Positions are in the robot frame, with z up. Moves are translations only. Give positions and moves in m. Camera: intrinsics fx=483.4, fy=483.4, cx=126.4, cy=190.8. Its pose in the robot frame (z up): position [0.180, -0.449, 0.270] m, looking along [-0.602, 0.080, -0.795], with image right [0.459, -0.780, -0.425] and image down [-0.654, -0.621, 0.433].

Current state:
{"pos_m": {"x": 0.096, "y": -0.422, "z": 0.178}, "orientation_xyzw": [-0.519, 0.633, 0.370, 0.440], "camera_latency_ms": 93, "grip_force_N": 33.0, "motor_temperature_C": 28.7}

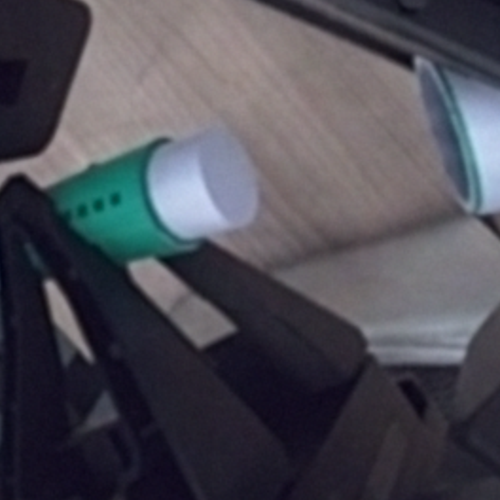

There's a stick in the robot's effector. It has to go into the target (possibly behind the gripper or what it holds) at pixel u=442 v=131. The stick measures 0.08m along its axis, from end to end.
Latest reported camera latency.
93 ms
